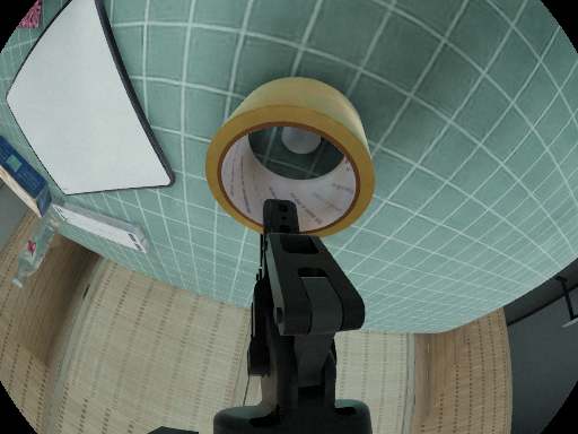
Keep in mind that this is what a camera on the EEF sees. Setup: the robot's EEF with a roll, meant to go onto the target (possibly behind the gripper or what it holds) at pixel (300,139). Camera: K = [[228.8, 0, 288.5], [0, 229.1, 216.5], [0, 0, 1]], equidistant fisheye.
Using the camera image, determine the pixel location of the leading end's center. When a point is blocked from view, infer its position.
[297, 140]

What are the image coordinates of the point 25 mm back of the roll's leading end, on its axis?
[293, 159]

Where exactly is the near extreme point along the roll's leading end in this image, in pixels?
[311, 78]

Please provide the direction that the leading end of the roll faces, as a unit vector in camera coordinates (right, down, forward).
[0.14, -0.74, 0.66]

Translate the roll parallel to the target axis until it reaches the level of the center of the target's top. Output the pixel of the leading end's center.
[297, 139]

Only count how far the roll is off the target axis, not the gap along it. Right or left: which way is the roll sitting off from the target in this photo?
left

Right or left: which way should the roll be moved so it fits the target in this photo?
right

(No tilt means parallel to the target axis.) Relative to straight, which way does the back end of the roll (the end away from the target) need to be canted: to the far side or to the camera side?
Far side

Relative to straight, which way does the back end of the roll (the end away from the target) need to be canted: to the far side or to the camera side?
Far side

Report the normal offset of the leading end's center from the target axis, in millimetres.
2 mm
